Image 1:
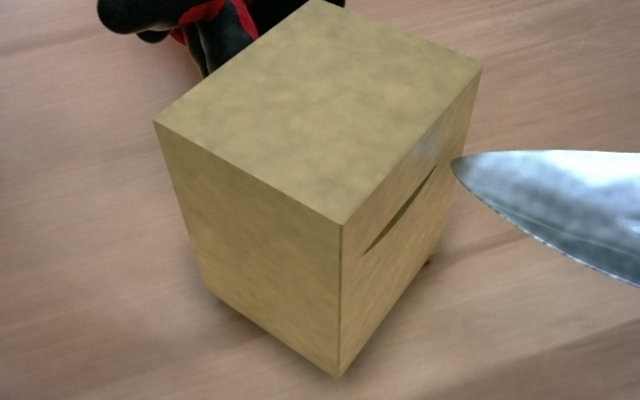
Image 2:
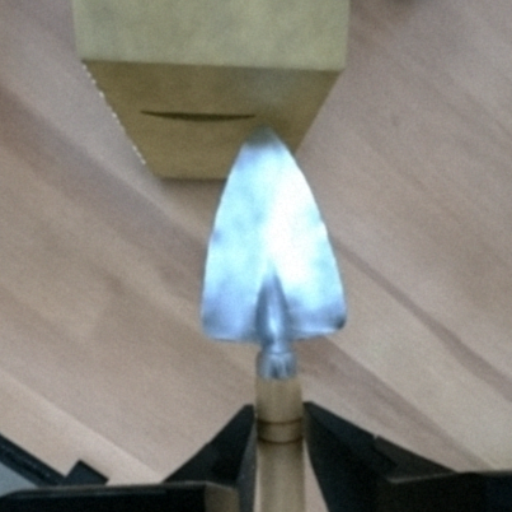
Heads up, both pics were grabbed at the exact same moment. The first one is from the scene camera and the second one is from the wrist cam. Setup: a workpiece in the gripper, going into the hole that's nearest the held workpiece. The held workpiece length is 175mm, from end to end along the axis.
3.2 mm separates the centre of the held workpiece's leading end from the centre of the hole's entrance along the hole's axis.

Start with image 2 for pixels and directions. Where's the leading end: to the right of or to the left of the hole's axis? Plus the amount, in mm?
Right, 21.9 mm
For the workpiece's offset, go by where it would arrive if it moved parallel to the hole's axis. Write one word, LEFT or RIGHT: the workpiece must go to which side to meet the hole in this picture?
LEFT
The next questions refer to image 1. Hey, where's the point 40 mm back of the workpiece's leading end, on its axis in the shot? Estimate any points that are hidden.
[595, 207]
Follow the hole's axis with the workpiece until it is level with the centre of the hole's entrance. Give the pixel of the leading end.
[440, 157]
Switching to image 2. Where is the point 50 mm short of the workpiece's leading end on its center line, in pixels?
[270, 273]
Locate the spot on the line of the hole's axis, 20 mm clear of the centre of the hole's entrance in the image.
[200, 180]
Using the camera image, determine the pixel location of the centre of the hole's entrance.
[198, 117]
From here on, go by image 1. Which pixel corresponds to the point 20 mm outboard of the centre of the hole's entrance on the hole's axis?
[466, 247]
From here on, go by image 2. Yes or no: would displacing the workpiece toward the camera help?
No
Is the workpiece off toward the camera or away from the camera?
toward the camera
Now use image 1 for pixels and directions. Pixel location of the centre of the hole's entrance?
[400, 212]
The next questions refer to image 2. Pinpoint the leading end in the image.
[262, 124]
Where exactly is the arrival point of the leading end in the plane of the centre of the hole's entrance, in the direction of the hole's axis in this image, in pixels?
[262, 113]
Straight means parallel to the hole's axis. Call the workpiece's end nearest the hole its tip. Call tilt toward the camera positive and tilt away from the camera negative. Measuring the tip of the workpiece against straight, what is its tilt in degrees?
-7.1°
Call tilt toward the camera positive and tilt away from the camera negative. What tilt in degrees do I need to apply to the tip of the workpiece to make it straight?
+7.1°
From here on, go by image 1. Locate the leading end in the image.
[450, 161]
